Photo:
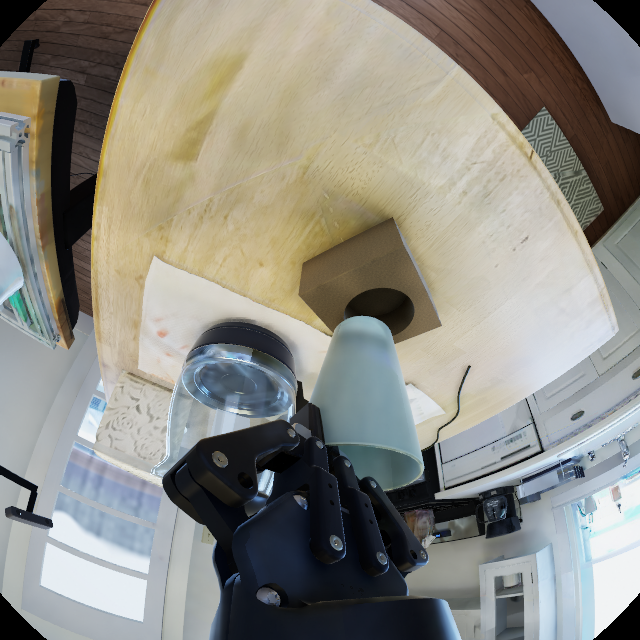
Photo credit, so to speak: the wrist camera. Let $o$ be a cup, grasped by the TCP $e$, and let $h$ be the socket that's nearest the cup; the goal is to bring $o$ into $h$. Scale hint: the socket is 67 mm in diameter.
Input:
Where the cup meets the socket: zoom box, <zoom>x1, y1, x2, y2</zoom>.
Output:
<zoom>240, 170, 520, 450</zoom>
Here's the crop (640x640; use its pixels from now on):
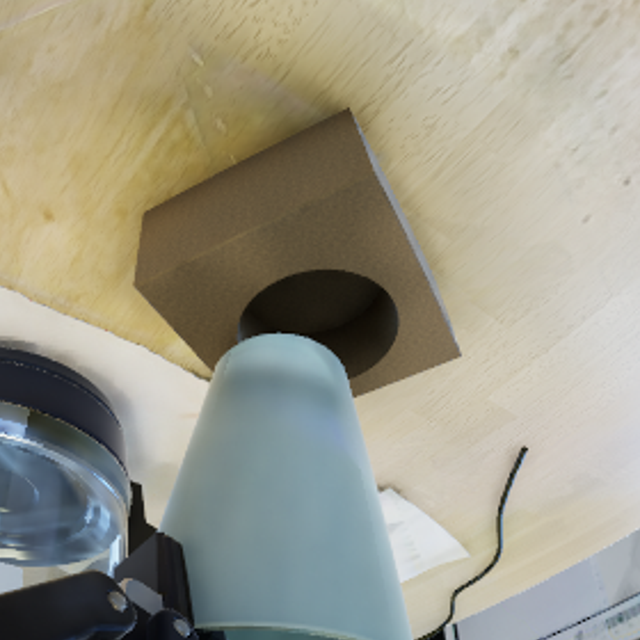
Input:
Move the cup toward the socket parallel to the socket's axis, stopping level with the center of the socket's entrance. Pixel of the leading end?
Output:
(276, 352)
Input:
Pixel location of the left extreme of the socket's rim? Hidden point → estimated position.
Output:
(237, 342)
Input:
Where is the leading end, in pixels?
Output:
(279, 385)
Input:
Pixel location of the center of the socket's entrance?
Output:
(318, 332)
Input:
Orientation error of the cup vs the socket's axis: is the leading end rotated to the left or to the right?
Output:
Right
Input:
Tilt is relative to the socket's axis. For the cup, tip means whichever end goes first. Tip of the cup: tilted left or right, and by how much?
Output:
Right by 4°
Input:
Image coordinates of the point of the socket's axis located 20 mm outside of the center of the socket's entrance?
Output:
(324, 369)
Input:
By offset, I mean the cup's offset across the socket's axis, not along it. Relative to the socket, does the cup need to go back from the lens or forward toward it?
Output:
Forward toward the lens, 8.3 mm.
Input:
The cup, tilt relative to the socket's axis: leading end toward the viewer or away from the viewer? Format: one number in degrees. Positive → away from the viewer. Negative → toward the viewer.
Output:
7
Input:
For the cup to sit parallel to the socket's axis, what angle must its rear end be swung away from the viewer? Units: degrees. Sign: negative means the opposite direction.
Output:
7
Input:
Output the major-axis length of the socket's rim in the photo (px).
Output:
163
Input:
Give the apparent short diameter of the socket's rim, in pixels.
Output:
115
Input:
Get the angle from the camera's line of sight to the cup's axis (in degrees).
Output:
43
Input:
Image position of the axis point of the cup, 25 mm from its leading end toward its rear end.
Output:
(278, 431)
